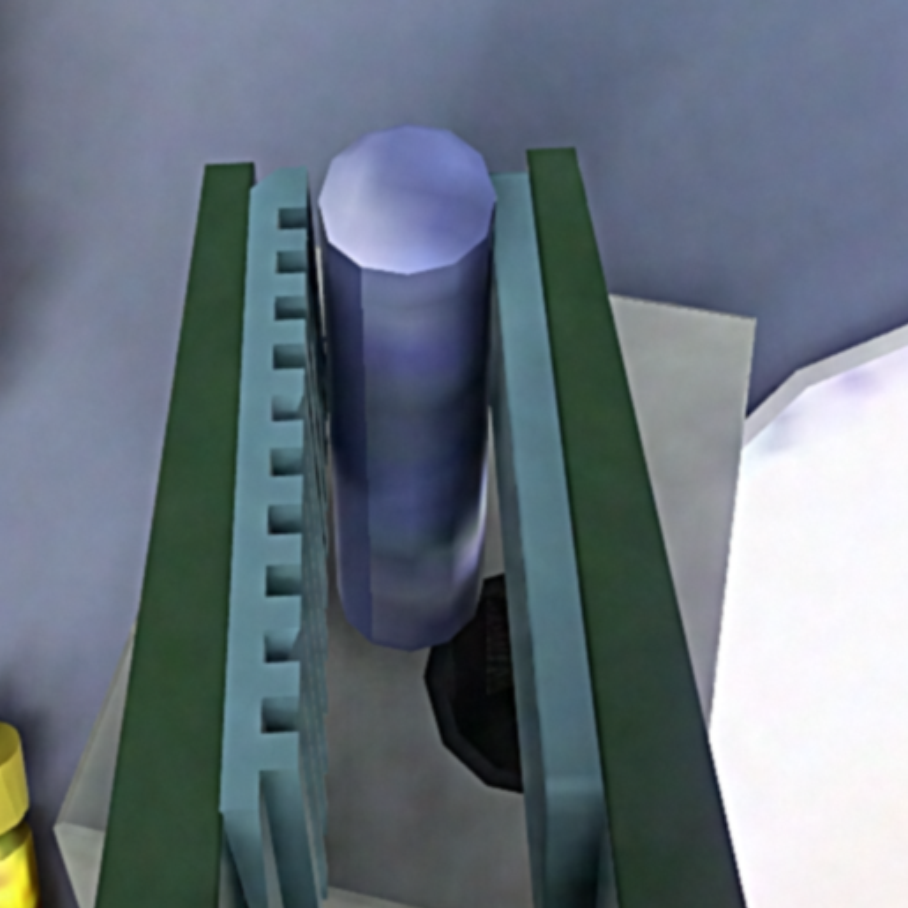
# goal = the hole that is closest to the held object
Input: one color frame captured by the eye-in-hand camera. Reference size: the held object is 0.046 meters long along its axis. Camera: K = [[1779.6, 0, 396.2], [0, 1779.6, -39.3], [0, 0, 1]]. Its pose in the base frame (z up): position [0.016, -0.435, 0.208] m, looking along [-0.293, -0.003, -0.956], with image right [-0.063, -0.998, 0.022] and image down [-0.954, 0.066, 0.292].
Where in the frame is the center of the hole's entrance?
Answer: (538, 676)
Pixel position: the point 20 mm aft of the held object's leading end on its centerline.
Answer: (407, 432)
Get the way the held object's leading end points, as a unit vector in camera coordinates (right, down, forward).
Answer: [0.02, 0.81, 0.58]
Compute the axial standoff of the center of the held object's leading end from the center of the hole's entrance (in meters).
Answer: 0.0144
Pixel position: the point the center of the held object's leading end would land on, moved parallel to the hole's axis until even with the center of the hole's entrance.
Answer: (415, 680)
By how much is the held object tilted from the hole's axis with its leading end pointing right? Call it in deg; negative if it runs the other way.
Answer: -1
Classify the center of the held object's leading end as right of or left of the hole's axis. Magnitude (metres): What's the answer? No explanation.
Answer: 0.0109 m left
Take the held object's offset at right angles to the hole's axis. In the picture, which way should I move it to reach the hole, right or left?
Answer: right
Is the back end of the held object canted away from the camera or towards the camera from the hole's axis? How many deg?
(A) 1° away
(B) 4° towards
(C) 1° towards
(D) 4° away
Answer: D
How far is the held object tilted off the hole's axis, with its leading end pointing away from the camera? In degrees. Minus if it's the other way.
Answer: -4
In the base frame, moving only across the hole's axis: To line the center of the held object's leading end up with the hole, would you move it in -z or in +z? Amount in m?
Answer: 0.0002 m +z
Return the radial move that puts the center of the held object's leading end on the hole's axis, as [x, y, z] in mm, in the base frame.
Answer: [-0.3, -10.9, 0.2]
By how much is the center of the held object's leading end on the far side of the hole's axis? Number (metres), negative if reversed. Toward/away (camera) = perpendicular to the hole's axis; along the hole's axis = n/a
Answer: -0.0005
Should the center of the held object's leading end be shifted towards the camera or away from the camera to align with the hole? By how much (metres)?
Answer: 0.0005 m away
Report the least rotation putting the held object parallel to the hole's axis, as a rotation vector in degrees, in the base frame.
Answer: [0, -4, 1]
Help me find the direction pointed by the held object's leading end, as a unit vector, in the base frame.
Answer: [-0.95, 0.04, -0.32]
